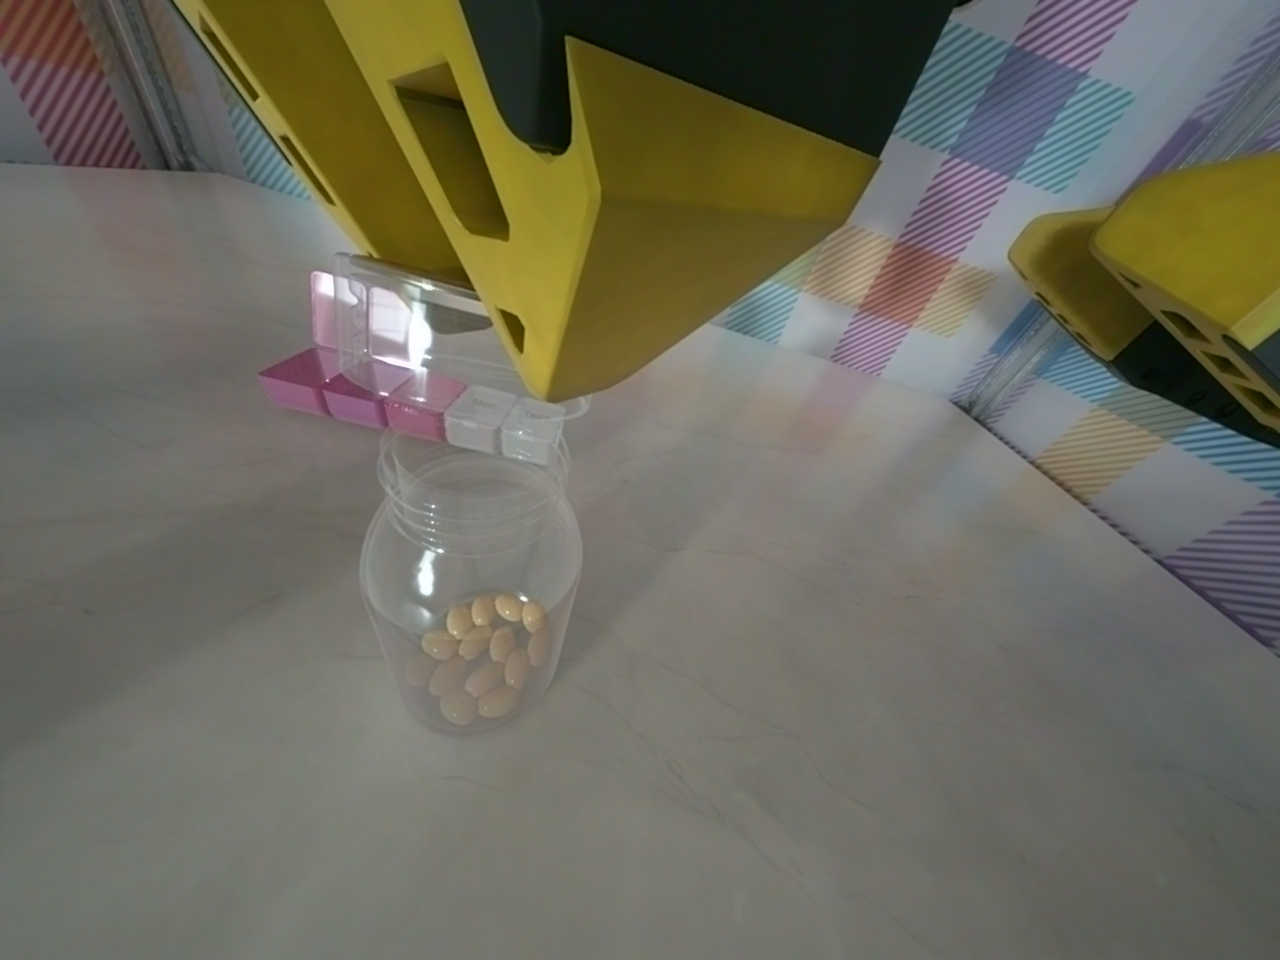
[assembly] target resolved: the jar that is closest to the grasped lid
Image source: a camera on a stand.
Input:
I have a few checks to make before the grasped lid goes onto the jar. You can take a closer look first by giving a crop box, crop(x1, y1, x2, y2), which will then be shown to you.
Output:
crop(270, 250, 650, 630)
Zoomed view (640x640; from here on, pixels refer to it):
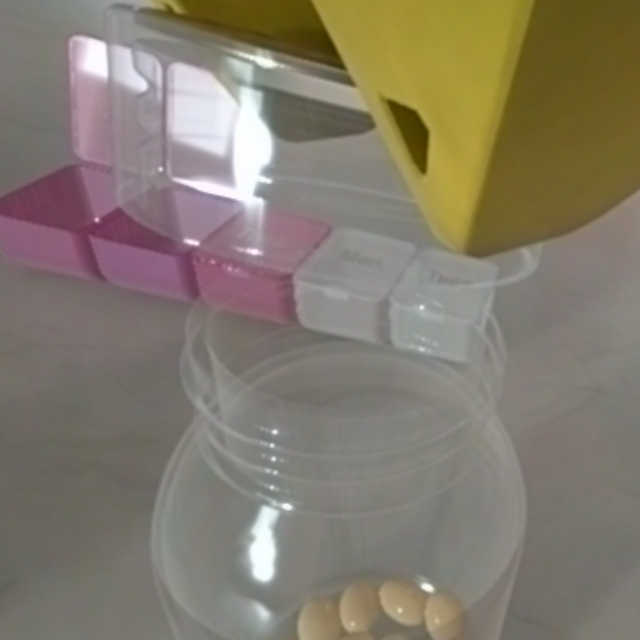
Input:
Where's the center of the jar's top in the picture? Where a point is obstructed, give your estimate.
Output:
(357, 320)
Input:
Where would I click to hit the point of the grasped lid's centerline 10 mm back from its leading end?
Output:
(362, 123)
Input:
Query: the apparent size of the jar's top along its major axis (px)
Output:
317 px
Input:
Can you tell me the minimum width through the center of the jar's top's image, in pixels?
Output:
172 px
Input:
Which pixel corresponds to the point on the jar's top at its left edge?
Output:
(185, 315)
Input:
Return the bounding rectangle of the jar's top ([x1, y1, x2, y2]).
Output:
[183, 247, 501, 419]
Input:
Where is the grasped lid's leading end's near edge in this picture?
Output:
(359, 284)
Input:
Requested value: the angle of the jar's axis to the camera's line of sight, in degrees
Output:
54 deg
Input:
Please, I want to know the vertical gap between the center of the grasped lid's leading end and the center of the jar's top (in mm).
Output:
12 mm
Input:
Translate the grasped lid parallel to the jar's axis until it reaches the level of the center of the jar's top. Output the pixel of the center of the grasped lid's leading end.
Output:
(354, 319)
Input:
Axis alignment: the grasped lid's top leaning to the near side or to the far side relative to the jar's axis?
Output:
far side
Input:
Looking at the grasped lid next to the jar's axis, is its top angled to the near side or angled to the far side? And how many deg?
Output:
far side, 14 deg
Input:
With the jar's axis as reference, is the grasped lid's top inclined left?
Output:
no
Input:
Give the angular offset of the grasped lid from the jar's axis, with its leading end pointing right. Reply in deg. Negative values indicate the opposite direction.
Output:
-5
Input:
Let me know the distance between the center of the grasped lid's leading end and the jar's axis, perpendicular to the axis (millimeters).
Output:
0 mm
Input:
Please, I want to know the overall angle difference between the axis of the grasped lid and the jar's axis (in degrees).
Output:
15 deg
